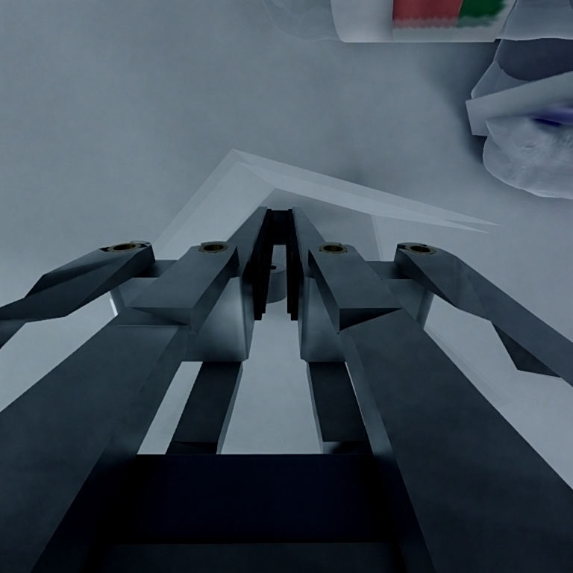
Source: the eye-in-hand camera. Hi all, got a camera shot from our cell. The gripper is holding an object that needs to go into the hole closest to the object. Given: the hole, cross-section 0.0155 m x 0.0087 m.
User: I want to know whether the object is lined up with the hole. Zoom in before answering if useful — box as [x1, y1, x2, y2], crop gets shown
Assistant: [220, 190, 330, 300]
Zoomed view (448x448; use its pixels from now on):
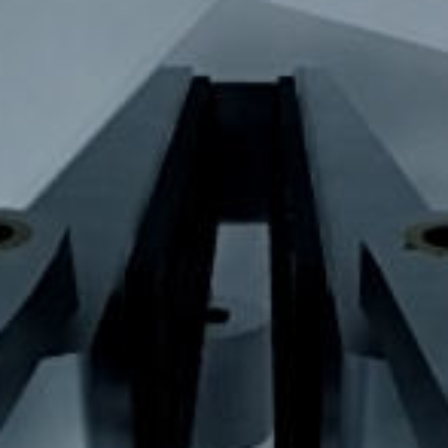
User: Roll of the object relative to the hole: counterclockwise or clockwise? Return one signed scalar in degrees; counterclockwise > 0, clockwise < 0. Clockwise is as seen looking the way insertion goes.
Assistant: 2.3
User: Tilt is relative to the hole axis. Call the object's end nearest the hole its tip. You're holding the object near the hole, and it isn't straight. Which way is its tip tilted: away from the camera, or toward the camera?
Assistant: toward
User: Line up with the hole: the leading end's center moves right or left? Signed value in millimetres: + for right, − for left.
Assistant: -10.1
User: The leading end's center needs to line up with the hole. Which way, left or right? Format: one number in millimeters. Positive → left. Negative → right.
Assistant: 10.1
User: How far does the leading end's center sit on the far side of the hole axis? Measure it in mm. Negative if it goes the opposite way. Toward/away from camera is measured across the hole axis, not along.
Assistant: 0.6
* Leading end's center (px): (244, 225)
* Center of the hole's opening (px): (175, 316)
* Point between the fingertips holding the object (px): (243, 157)
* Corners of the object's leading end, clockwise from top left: (190, 224), (298, 224), (296, 226), (194, 225)
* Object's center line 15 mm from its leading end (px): (244, 113)
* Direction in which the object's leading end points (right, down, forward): [0.00, 0.99, 0.14]
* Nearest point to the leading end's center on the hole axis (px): (171, 227)
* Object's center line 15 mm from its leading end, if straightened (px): (243, 112)
